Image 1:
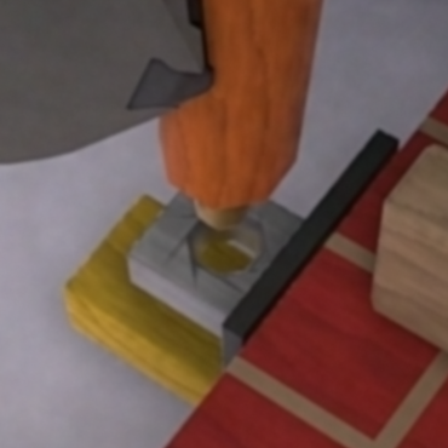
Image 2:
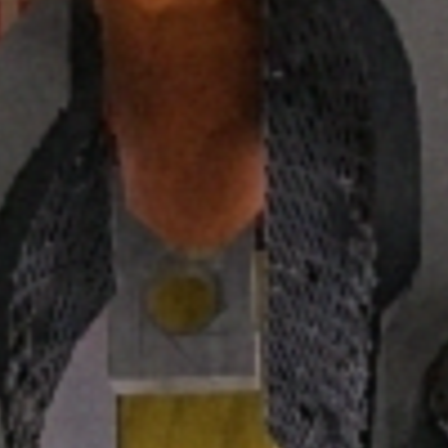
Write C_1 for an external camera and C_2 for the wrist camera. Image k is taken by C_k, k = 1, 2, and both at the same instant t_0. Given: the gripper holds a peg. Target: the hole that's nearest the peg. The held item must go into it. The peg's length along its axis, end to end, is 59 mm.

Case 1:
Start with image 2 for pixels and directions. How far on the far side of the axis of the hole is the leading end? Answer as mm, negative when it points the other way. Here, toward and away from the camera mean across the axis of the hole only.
1.0

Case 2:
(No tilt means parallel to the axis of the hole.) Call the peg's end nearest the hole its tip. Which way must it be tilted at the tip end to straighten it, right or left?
right

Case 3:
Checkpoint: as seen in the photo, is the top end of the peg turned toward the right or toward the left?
right

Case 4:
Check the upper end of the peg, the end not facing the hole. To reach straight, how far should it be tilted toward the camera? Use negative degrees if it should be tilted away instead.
5°

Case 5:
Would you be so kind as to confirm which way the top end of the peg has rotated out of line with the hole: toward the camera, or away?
Away
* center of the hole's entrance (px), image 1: (226, 242)
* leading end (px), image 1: (221, 217)
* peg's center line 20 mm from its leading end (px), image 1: (228, 129)
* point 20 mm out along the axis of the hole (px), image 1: (222, 148)
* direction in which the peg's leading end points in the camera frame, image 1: [0.11, 0.38, 0.92]
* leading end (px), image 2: (200, 244)
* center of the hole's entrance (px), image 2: (181, 294)
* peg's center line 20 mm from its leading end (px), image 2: (194, 161)
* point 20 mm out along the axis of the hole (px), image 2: (163, 240)
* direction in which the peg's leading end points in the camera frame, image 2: [0.05, 0.61, 0.79]
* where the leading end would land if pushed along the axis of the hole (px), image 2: (209, 276)
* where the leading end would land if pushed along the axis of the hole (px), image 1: (223, 269)

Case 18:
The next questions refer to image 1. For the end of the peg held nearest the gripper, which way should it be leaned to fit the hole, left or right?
left

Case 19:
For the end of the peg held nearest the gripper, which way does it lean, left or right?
right
